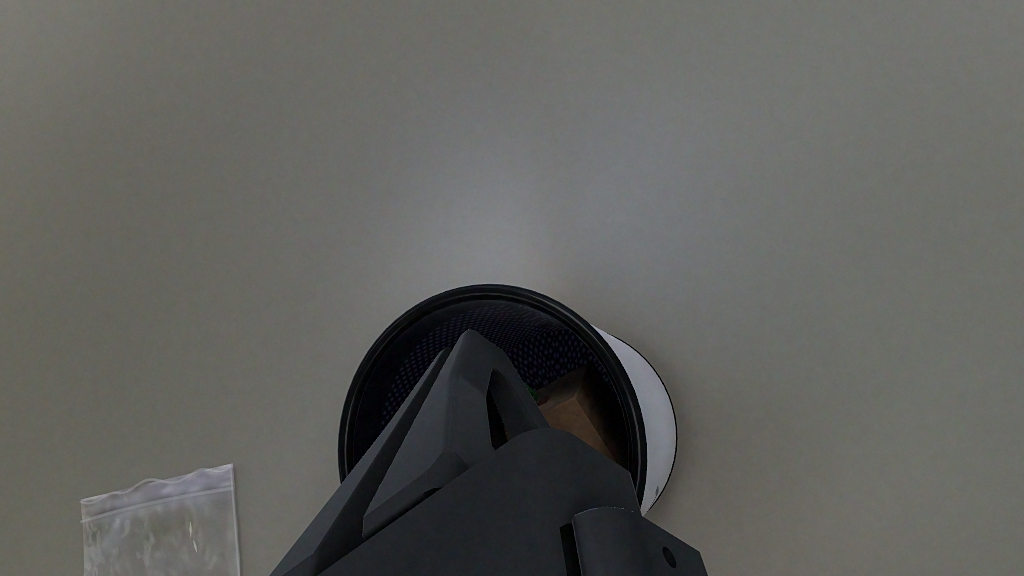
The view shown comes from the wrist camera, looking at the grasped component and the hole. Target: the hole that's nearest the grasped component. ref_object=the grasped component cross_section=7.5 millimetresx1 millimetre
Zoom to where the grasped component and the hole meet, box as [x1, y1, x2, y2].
[490, 370, 590, 470]
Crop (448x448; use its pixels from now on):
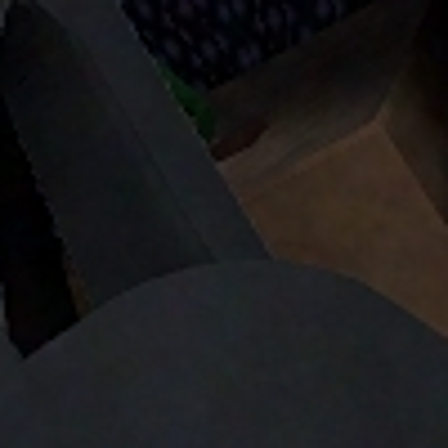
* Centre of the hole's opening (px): (196, 164)
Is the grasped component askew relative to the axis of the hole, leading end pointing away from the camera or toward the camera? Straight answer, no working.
Away
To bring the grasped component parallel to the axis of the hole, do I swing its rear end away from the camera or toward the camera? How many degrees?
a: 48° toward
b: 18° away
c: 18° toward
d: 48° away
b
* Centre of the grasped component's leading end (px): (198, 153)
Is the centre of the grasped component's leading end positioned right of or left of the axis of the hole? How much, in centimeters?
Right, 0.05 cm
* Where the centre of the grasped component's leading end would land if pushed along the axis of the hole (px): (209, 171)
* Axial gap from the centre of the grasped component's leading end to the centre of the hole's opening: 0.14 cm
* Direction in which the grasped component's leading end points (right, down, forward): [0.70, 0.63, 0.34]
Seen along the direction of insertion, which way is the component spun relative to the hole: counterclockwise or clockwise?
It's spun clockwise.
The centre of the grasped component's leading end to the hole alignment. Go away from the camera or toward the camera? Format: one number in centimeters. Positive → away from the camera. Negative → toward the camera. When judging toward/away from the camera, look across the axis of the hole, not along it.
+0.40
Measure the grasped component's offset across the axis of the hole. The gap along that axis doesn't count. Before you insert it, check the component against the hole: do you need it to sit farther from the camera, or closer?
Farther
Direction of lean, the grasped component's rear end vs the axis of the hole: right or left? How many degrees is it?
Left, 16°
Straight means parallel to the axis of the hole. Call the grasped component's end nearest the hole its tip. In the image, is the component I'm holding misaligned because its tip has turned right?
Yes
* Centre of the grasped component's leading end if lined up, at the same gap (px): (185, 147)
